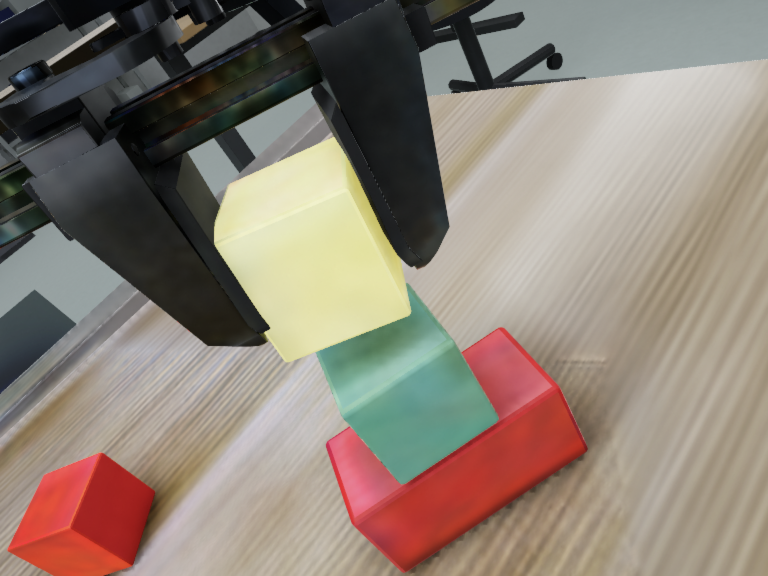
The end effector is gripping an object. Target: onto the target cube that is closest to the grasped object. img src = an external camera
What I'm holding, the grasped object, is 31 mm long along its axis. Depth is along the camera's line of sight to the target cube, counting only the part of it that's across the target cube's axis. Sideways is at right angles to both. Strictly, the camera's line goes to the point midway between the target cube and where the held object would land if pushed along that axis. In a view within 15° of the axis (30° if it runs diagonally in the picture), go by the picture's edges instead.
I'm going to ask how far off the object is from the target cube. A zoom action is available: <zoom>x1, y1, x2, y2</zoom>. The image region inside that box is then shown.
<zoom>190, 170, 590, 570</zoom>
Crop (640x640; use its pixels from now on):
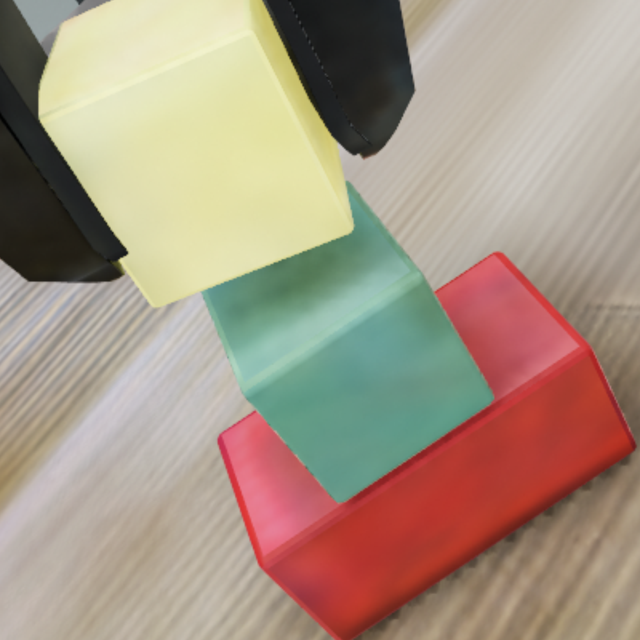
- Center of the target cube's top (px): x=297, y=274
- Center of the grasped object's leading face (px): x=250, y=209
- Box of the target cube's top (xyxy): [191, 173, 423, 395]
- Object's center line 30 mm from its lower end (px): x=146, y=29
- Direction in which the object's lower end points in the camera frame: [0.39, 0.75, 0.54]
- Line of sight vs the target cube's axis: 52°
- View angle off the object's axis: 58°
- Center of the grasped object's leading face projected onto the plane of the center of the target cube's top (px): x=288, y=262

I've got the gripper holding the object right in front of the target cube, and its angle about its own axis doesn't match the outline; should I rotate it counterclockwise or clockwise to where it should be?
Rotate it 15° counterclockwise.

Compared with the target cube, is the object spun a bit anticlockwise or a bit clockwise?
clockwise

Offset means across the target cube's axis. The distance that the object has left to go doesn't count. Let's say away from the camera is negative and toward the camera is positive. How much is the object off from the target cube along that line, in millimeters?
-3.4 mm

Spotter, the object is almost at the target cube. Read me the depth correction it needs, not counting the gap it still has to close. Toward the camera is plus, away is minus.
+3.4 mm

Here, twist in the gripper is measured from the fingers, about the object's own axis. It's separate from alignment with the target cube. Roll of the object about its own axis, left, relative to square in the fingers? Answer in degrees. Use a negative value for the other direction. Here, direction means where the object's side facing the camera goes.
10

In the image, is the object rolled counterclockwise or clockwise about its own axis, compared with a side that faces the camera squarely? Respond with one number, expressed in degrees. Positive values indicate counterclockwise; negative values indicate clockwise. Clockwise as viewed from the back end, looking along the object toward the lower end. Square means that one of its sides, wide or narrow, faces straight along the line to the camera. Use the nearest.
-15

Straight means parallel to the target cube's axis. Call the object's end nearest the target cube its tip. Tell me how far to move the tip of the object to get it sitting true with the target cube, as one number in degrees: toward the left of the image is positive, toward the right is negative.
-5°

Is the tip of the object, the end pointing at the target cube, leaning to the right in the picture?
No

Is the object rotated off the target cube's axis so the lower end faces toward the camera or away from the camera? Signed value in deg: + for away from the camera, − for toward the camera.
-1
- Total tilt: 5°
